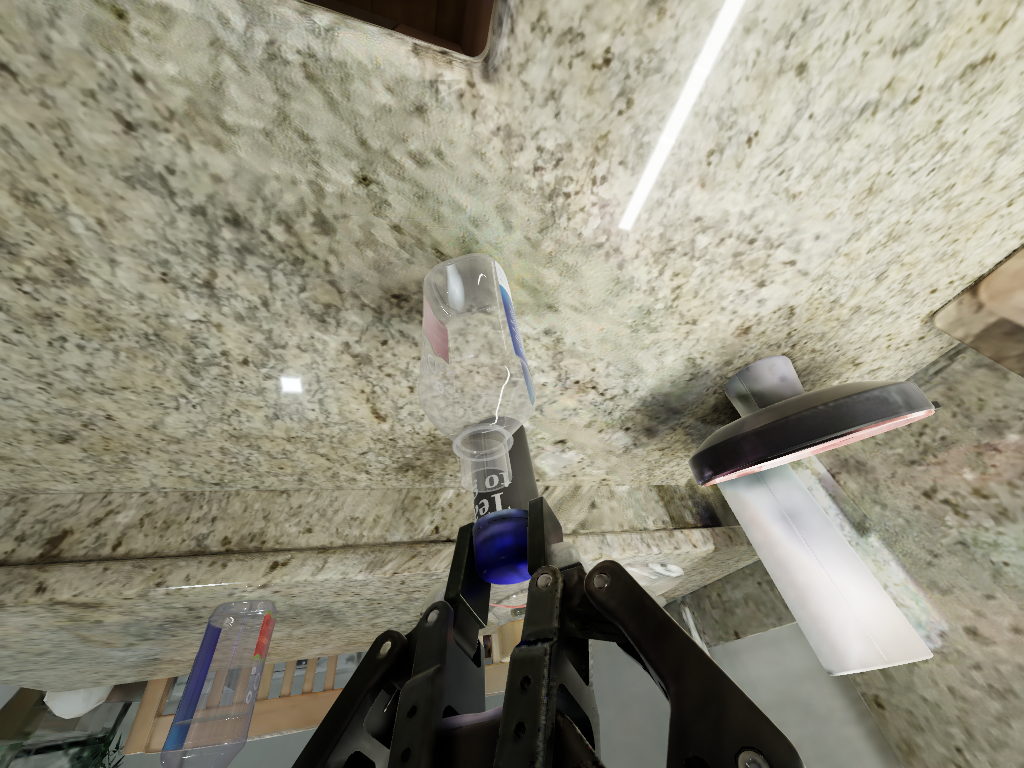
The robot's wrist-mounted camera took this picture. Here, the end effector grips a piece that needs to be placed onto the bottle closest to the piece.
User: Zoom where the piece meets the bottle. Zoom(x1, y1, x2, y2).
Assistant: zoom(450, 440, 610, 600)
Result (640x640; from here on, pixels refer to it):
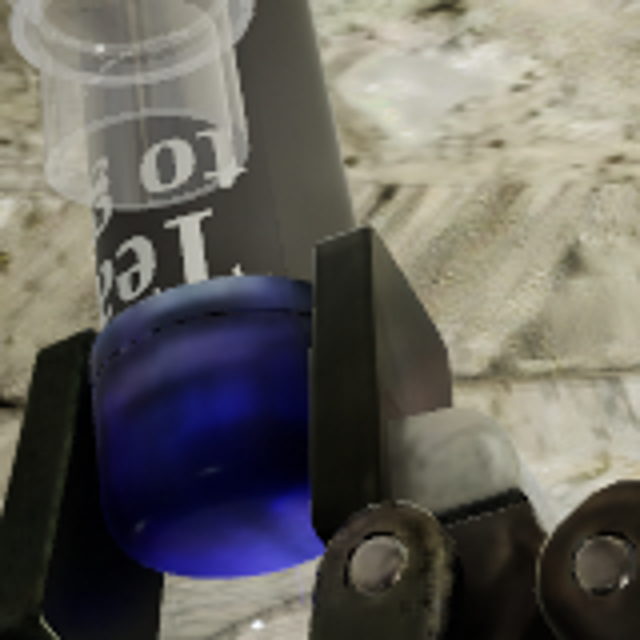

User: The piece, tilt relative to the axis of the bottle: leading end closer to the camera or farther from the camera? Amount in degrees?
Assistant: 5 deg farther

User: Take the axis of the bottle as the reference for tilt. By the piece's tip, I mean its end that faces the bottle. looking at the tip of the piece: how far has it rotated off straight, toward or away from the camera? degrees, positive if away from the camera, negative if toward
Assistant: +5°

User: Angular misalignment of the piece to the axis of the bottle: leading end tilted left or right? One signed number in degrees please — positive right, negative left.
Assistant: 1

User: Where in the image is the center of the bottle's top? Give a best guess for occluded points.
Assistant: [148, 161]

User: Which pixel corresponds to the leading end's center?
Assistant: [226, 344]

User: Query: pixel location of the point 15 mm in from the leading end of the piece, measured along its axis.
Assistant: [242, 480]

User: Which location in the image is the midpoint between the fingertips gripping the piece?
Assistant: [238, 342]

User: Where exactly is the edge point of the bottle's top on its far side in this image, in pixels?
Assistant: [155, 208]

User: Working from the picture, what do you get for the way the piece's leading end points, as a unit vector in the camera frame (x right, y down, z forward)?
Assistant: [-0.12, -0.66, 0.74]

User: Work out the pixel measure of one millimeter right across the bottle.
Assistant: 8.2

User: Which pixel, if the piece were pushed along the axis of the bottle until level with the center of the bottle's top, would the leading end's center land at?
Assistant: [199, 155]
